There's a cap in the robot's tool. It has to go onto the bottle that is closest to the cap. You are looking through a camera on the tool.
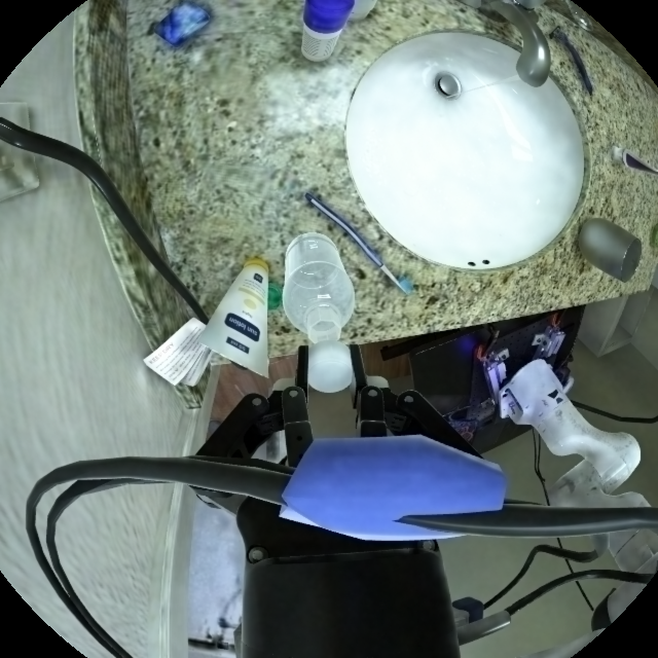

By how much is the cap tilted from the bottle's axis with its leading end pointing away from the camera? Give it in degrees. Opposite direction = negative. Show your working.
If it were straight, the cap would be seen about 41° from end-on
It's seen about 42° from end-on
Its tail end leans 42 - 41 = 1° further from the camera, so its leading end points nearer to the camera
Answer: -1

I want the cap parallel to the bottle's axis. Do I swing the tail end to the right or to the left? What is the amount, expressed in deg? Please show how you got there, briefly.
Leading end at (329, 357)
10 mm back along its center line: (329, 368)
If it were straight, that would be at (331, 367)
The difference has a component of 1.4 px to the left
At about 1.62 px/mm, that's 1.4 / 1.62 = 0.9 mm
Its tail end leans asin(0.9 / 10) = 5° that way, so its leading end points to the right
Answer: 5° right

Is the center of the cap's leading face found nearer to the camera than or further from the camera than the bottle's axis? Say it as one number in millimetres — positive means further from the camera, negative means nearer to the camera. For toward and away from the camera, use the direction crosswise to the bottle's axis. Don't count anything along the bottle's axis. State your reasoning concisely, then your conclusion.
Leading end at (329, 357), bottle at (324, 333)
Gap along the axis ≈ 18.4 mm
Pushed straight on, it lands at (325, 340)
Its miss has a component of 7.0 px further from the camera
Scale that way ≈ 1.16 px/mm
Offset = 7.0 / 1.16 = 6.0 mm
Answer: 6.0
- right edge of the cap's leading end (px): (351, 354)
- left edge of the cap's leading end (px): (306, 360)
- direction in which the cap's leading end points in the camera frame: [-0.04, -0.59, 0.81]
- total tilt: 5°
